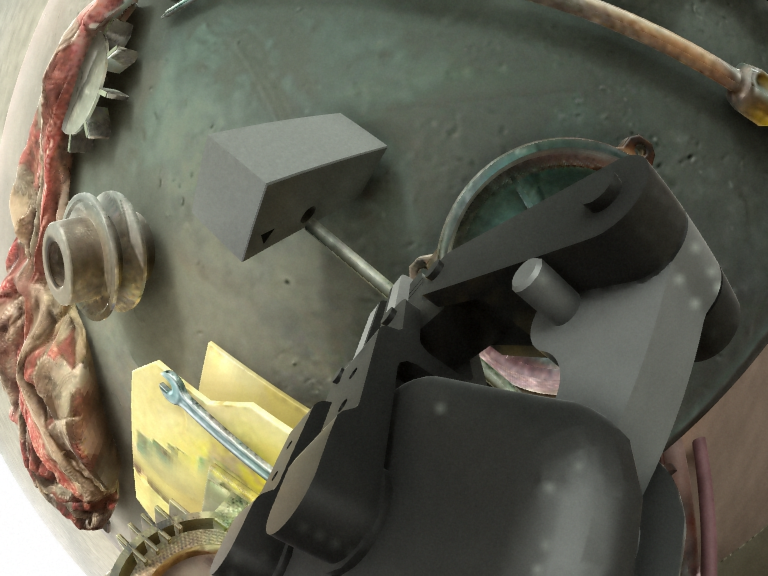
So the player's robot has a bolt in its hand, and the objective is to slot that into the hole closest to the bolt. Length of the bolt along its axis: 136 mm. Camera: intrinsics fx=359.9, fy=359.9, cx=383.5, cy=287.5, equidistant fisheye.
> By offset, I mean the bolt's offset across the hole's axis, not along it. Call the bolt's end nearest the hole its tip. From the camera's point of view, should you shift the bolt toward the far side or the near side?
The near side
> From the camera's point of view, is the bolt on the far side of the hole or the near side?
The far side
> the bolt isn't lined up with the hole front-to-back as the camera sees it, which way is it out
back, away from the camera
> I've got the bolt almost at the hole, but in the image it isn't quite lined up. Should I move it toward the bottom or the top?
top
